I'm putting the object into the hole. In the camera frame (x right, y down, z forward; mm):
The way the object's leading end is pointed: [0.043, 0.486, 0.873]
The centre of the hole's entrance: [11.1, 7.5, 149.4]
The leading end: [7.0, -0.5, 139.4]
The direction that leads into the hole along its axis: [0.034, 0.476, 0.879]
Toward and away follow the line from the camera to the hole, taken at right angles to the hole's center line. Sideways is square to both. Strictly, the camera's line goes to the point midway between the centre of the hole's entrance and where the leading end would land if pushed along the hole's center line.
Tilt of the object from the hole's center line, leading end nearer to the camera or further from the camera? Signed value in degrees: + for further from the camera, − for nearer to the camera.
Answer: -1

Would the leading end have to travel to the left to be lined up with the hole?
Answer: no

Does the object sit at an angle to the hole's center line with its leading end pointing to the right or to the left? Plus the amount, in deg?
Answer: right, 1°

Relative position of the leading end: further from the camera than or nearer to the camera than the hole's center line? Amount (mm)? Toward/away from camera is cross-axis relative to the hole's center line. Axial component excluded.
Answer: further, 2.0 mm
